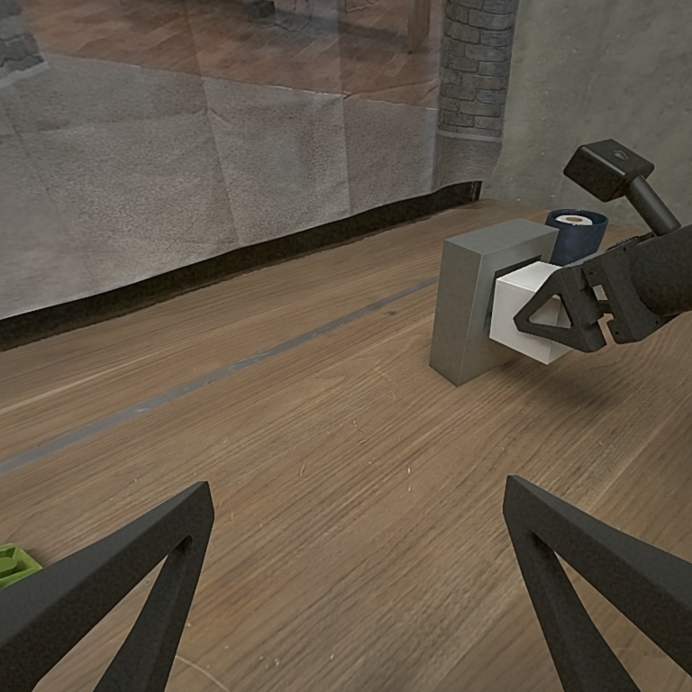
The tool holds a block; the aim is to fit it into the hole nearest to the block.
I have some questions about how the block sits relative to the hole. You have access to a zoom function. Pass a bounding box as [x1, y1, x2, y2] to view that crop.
[450, 200, 630, 380]
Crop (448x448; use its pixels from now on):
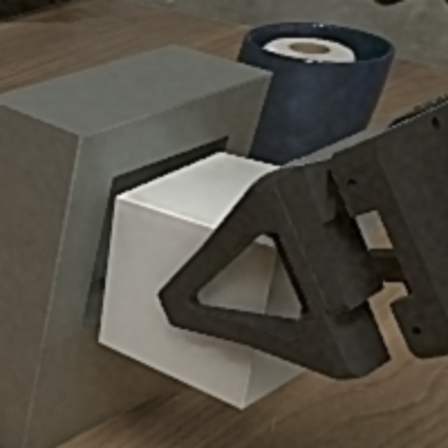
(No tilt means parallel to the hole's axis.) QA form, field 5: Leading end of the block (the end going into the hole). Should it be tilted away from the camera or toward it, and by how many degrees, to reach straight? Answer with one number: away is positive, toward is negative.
-1.7°
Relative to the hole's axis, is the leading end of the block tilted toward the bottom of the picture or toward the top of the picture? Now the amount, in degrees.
Down, 5.0°
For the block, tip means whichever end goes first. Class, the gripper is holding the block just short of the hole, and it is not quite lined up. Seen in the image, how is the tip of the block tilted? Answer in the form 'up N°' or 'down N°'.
down 5.0°
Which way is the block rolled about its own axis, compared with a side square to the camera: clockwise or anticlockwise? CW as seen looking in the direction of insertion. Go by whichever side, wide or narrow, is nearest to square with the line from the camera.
Anticlockwise
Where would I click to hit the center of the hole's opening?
(153, 235)
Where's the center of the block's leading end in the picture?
(158, 248)
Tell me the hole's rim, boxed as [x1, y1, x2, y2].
[80, 135, 229, 331]
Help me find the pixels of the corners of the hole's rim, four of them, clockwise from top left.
(112, 177), (229, 135), (187, 283), (80, 331)
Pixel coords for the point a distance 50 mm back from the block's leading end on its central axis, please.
(274, 289)
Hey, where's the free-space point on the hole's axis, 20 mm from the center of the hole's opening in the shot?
(194, 254)
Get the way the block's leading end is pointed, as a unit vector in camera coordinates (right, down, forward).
[-0.53, -0.40, 0.75]
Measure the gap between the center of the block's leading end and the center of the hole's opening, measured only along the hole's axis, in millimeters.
5 mm
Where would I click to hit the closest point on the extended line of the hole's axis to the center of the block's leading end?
(163, 240)
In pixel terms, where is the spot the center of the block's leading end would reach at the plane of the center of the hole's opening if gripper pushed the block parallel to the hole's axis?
(148, 243)
